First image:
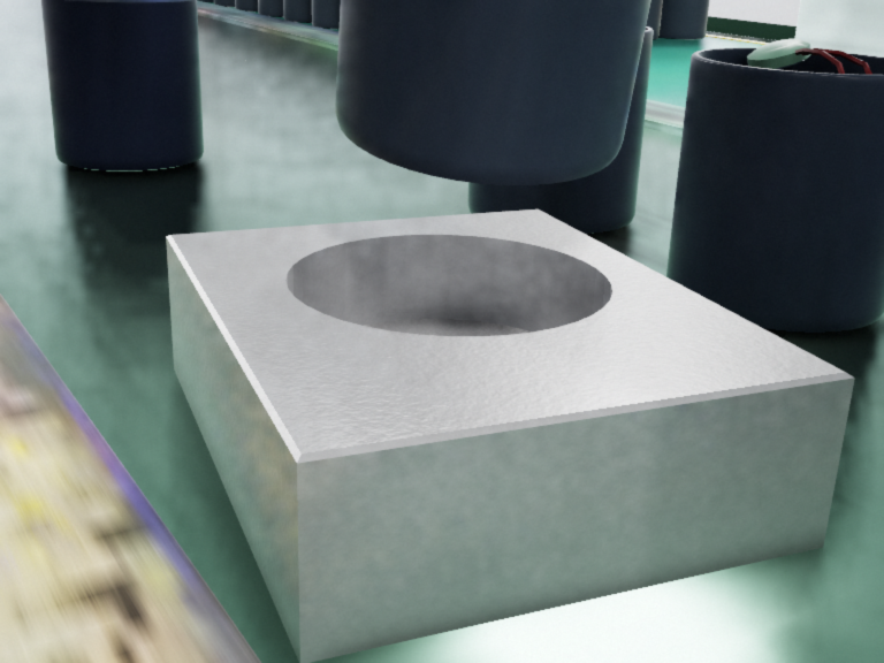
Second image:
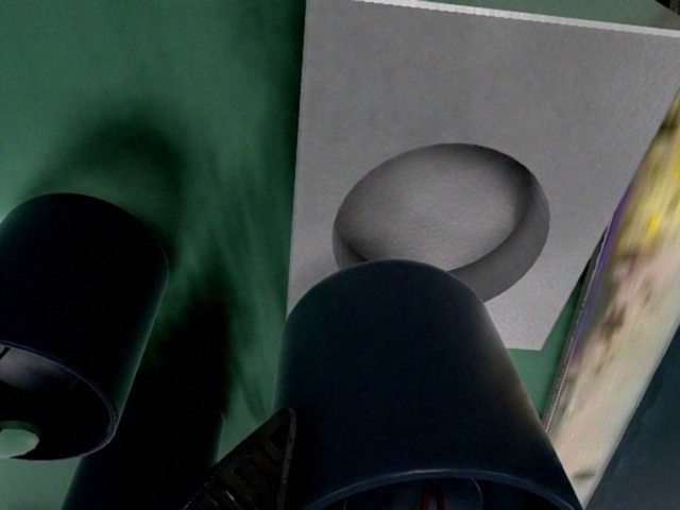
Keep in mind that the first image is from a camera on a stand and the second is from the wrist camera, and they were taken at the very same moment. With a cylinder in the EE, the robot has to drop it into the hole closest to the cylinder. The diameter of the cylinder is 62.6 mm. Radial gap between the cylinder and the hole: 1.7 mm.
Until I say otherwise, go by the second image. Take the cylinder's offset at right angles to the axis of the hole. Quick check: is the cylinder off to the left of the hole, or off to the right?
It's off to the left.

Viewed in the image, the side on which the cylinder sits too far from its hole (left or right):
Left

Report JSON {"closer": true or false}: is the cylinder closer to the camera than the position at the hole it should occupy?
{"closer": false}

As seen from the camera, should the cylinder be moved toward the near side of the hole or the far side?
near

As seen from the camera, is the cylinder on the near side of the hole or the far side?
far

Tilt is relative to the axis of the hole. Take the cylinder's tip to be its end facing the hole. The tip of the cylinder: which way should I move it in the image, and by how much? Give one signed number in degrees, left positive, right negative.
-3.8°

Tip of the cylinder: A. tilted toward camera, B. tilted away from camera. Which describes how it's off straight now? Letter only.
B

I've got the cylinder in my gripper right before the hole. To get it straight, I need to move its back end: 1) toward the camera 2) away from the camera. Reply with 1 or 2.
2
